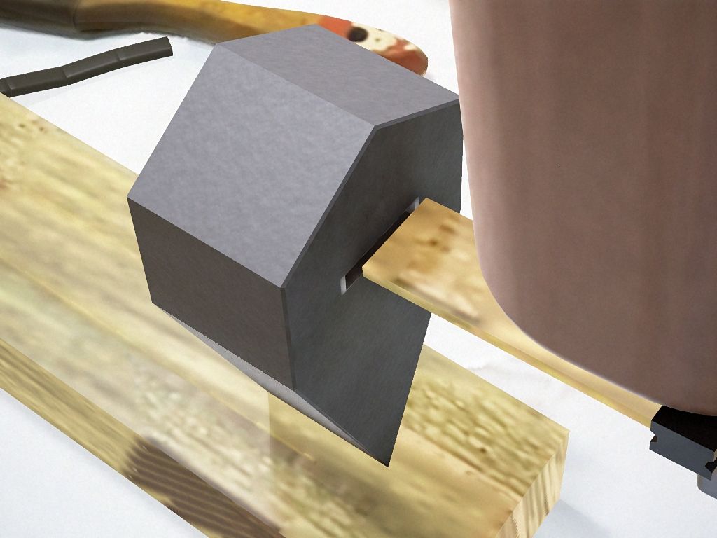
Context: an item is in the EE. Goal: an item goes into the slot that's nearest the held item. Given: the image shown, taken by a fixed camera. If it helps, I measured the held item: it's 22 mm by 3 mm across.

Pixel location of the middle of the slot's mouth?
(381, 244)

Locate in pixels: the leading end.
(395, 236)

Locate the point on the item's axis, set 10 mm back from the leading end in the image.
(435, 256)

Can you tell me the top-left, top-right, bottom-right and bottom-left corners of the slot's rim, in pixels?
(414, 200), (415, 216), (346, 290), (345, 275)

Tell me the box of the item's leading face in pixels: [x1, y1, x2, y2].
[362, 197, 427, 276]

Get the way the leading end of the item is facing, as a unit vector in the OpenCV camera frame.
[-0.79, -0.42, 0.44]

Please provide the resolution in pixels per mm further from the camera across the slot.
1.9

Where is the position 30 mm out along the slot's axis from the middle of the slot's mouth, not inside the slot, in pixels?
(504, 313)

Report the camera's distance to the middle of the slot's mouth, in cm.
29.9 cm

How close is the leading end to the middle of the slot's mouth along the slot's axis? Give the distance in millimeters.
2.2 mm

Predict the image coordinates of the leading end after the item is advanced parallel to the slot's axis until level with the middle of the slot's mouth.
(386, 231)

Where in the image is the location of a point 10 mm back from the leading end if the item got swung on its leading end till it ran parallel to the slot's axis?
(435, 258)

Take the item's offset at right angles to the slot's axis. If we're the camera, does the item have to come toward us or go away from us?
away from us

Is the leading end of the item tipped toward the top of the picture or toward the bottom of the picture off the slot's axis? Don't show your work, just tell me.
Down

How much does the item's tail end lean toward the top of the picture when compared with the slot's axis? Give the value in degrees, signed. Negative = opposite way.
+2

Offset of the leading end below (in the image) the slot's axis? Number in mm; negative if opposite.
-2.9

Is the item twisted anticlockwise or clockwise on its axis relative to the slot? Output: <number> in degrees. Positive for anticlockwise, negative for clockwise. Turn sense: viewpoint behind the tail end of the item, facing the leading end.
+1

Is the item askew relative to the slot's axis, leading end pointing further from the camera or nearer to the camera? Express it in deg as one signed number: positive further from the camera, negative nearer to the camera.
+3

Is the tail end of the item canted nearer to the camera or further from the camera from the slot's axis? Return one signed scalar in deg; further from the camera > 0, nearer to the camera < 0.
-3
